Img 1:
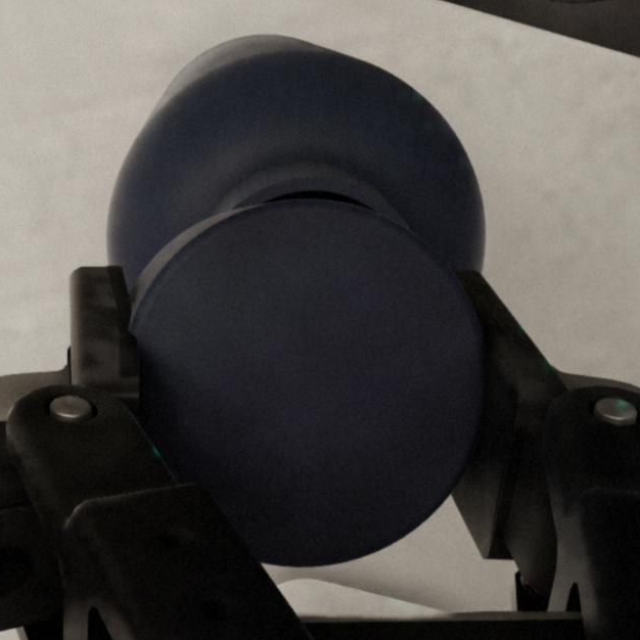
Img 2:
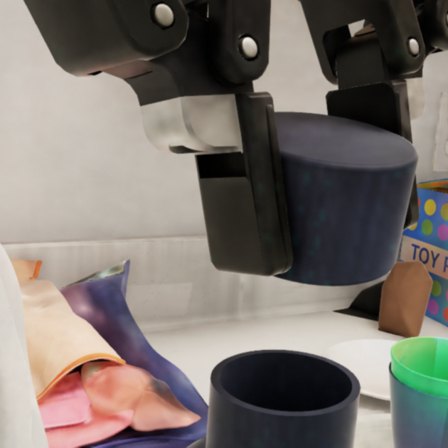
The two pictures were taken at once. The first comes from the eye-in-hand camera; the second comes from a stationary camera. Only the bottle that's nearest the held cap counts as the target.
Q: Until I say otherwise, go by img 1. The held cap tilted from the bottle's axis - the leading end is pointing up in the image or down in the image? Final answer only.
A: Down

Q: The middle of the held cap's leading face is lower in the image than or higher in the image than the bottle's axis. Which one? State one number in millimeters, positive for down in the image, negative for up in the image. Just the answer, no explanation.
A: 3

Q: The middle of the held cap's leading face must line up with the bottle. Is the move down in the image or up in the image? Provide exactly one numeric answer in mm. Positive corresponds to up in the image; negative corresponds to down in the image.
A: 3

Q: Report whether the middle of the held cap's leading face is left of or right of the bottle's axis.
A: Left
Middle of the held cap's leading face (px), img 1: (269, 362)
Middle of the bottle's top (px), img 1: (310, 293)
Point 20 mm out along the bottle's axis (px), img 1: (320, 322)
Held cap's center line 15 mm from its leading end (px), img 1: (287, 374)
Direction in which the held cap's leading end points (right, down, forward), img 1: [-0.03, -0.08, 1.00]
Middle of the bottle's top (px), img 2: (286, 379)
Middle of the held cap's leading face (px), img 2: (310, 245)
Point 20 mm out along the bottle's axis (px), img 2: (293, 300)
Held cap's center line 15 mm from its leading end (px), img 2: (319, 188)
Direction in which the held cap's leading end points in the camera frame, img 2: [-0.15, 0.91, 0.38]
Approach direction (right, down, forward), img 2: [-0.09, 0.98, 0.20]
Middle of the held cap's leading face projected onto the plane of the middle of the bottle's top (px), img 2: (298, 367)
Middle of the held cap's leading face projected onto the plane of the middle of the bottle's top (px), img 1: (261, 310)
